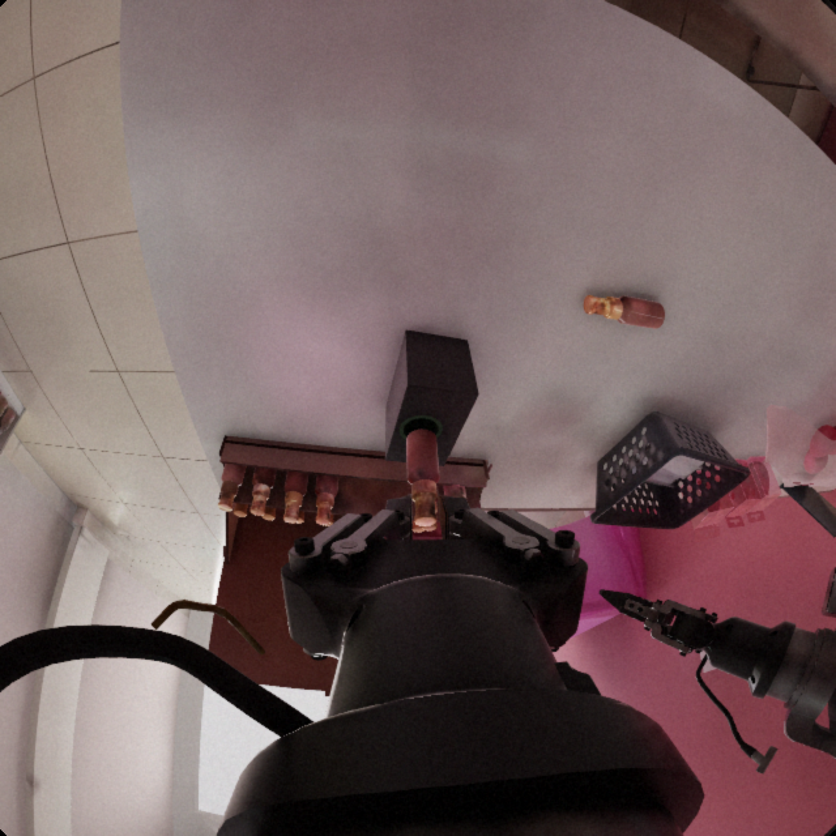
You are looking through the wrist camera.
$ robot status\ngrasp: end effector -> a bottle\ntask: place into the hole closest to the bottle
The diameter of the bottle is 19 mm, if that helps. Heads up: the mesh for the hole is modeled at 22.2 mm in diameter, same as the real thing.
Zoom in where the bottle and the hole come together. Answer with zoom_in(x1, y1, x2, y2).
zoom_in(350, 390, 520, 560)
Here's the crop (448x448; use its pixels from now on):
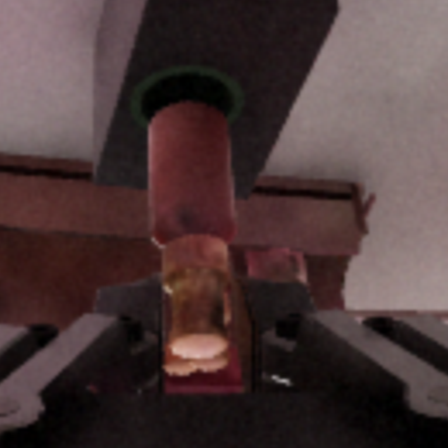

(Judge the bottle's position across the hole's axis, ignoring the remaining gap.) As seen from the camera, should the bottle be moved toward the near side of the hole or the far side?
near

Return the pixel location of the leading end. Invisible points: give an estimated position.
(188, 122)

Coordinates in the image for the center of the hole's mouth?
(186, 104)

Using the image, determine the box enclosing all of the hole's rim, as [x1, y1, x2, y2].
[140, 73, 232, 132]

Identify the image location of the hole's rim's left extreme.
(139, 106)

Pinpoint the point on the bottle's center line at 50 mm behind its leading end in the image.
(199, 313)

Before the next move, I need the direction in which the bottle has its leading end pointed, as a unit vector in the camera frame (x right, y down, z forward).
[-0.04, -0.78, 0.62]

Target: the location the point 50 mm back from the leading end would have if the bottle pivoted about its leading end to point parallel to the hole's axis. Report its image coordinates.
(198, 308)

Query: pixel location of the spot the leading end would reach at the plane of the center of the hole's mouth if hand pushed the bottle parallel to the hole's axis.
(187, 109)

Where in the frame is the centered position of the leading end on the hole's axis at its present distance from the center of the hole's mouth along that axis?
(187, 117)

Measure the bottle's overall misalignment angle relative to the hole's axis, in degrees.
3 deg
